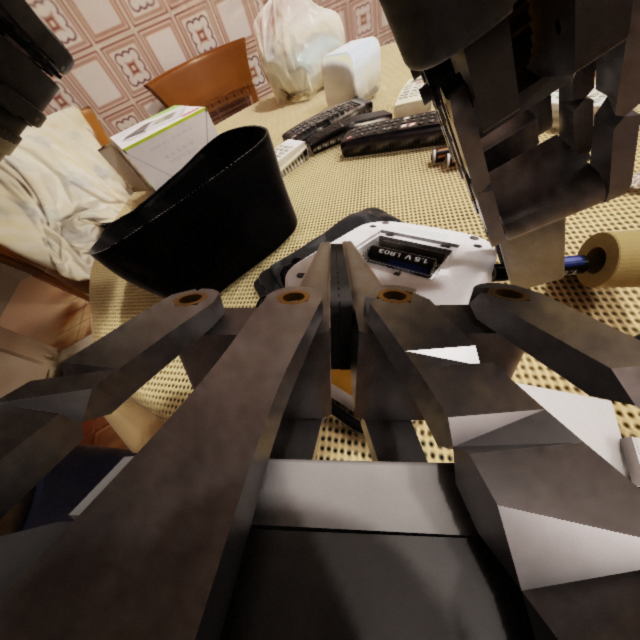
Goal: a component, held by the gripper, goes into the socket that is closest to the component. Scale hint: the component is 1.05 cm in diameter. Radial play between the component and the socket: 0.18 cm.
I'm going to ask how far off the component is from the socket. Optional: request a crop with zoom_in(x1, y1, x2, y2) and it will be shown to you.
zoom_in(540, 200, 640, 300)
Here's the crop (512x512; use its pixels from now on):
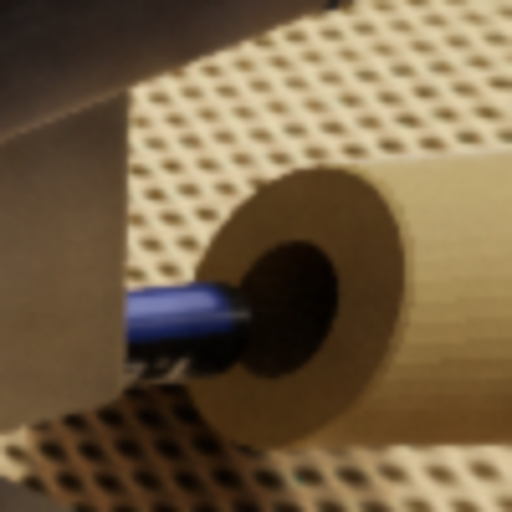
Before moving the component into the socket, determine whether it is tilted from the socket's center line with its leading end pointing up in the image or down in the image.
up
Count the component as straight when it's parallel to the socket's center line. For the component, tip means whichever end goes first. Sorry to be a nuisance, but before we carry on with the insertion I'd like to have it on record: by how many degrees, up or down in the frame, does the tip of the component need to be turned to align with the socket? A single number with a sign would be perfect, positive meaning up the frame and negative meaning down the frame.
-4°
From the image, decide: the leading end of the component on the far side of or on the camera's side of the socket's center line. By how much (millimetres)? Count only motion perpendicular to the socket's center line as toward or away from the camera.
far side, 2 mm
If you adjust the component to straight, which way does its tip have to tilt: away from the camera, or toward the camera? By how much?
Toward the camera, 5 degrees
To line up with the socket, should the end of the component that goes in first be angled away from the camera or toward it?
toward
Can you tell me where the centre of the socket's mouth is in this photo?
(280, 310)
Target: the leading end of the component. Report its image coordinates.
(215, 329)
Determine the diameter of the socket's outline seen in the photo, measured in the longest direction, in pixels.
145 px
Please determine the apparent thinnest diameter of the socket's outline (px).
102 px
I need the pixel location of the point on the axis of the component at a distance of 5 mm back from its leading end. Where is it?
(159, 335)
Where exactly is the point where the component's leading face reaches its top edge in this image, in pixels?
(220, 279)
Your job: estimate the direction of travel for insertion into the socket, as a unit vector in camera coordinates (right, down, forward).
[0.95, 0.01, -0.31]
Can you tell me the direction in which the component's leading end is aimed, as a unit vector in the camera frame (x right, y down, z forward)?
[0.97, -0.06, -0.24]
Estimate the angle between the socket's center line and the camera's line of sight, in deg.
59°
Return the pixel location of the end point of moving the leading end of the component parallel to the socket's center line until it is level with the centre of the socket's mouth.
(265, 327)
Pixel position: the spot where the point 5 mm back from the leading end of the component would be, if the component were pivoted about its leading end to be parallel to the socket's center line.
(156, 332)
